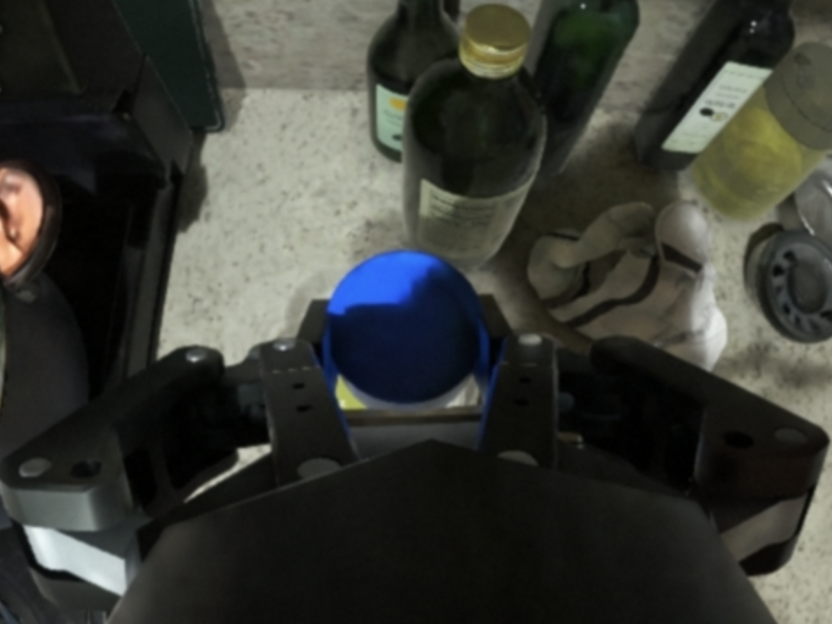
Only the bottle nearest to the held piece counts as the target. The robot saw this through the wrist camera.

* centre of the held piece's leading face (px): (405, 349)
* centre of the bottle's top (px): (336, 318)
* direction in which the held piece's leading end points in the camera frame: [-0.04, 0.36, 0.93]
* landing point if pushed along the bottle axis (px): (404, 362)
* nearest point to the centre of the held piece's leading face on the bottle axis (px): (329, 301)

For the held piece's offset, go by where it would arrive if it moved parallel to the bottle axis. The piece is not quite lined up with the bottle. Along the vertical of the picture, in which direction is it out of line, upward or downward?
Downward

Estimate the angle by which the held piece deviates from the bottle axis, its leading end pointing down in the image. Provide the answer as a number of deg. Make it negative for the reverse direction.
4
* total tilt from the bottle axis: 4 deg
